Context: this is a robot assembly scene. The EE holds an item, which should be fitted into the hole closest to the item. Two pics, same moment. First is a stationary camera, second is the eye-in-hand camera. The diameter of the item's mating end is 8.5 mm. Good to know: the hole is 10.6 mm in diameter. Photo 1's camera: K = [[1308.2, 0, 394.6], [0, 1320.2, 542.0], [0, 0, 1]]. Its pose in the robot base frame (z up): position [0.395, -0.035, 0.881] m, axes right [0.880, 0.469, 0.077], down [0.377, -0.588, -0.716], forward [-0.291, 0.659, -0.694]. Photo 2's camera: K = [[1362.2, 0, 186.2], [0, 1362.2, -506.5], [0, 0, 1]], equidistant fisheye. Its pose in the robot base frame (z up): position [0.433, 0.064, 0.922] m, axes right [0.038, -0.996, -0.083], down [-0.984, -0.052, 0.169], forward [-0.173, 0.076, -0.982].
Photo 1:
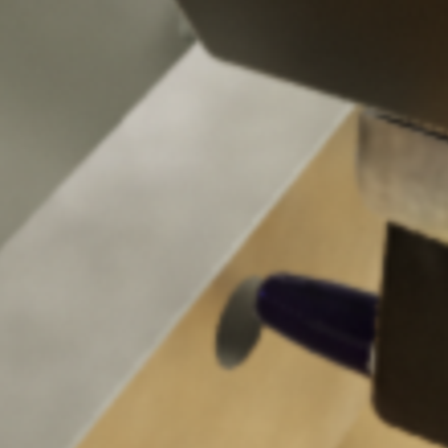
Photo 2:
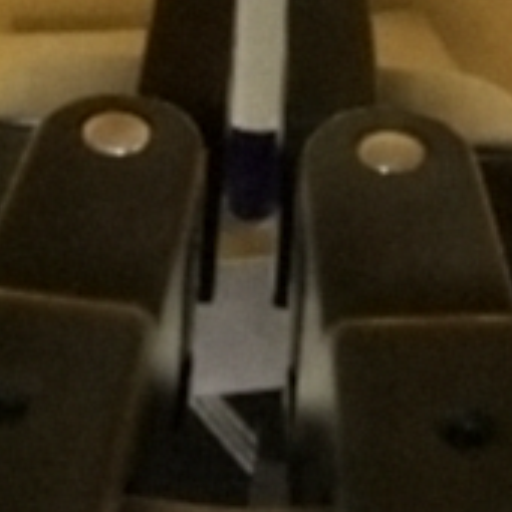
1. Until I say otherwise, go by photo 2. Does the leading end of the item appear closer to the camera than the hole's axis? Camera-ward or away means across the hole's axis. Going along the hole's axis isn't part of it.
Yes
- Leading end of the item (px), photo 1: [262, 294]
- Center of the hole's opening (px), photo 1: [242, 323]
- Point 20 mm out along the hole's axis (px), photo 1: [403, 386]
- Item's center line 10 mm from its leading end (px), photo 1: [345, 326]
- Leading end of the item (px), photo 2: [251, 214]
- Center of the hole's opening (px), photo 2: [235, 204]
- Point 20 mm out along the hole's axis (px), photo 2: [245, 65]
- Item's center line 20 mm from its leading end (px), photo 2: [261, 69]
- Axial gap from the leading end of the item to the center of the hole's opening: 3.6 mm
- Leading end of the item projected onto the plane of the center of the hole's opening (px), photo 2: [249, 238]
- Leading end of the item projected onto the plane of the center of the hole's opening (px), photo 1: [232, 283]
